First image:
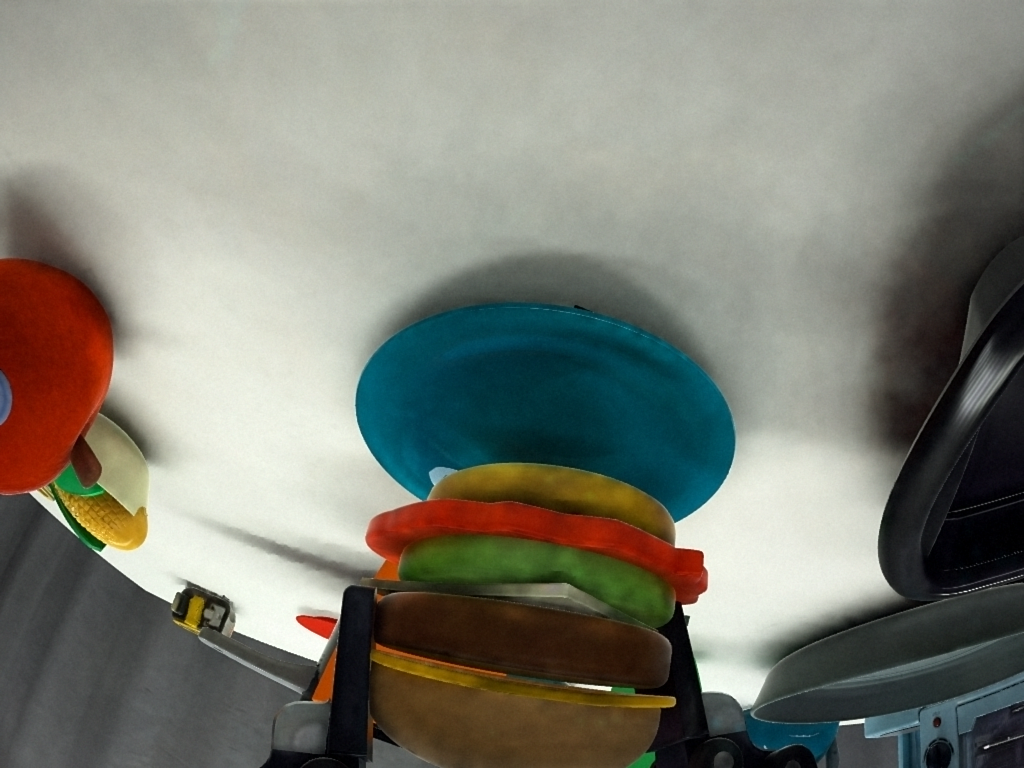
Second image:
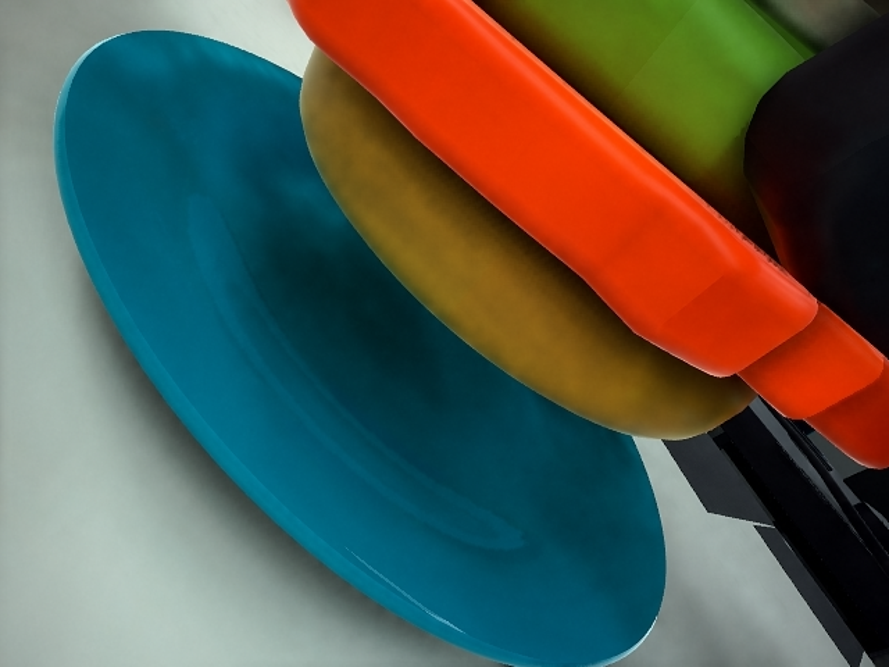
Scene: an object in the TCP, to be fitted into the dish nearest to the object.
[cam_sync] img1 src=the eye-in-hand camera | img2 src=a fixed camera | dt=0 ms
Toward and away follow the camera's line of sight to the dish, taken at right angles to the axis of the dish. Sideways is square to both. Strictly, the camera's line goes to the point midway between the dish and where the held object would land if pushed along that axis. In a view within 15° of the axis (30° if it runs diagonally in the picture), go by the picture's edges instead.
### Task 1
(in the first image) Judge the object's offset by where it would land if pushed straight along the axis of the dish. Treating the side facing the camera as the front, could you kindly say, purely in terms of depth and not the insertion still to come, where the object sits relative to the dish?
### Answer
Behind it
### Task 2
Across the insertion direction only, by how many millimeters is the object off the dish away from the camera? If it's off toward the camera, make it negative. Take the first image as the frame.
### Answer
+4 mm
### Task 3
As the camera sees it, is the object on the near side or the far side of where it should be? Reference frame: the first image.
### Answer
the far side
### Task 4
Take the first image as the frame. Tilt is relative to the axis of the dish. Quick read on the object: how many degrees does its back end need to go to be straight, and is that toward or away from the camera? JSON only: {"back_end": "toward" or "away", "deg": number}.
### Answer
{"back_end": "toward", "deg": 9.1}
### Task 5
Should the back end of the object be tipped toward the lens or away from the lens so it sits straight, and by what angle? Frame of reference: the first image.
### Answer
Toward the lens, 9.1°
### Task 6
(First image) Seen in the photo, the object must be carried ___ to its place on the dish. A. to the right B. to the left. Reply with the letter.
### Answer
B
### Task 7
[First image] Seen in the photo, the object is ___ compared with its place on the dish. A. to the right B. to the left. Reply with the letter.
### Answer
A
